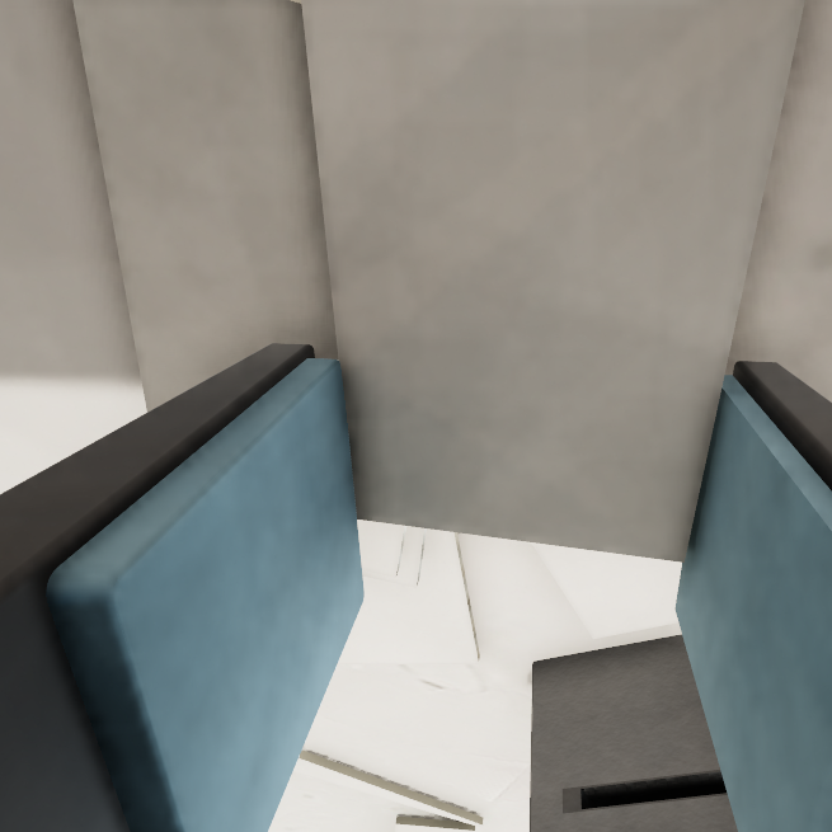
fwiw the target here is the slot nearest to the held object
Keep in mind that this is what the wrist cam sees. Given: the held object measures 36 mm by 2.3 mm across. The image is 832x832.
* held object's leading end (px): (517, 534)
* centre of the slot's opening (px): (681, 787)
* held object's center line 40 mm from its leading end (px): (538, 114)
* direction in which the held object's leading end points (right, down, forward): [-0.06, 0.86, 0.51]
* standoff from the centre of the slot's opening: 71 mm
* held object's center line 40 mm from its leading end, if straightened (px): (294, 185)
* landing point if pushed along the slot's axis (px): (666, 768)

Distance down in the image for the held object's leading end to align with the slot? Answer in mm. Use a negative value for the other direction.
+4

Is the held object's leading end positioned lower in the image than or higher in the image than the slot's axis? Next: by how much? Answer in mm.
higher, 4 mm

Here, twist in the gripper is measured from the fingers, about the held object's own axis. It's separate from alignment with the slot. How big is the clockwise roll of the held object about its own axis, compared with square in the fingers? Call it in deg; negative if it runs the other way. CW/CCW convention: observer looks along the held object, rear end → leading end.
+7

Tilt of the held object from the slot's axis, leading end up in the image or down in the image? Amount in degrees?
down, 15 deg

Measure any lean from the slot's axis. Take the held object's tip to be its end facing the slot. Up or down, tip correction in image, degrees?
Up 15°

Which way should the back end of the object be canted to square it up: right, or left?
It should be canted left.

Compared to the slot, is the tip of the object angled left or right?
Left.
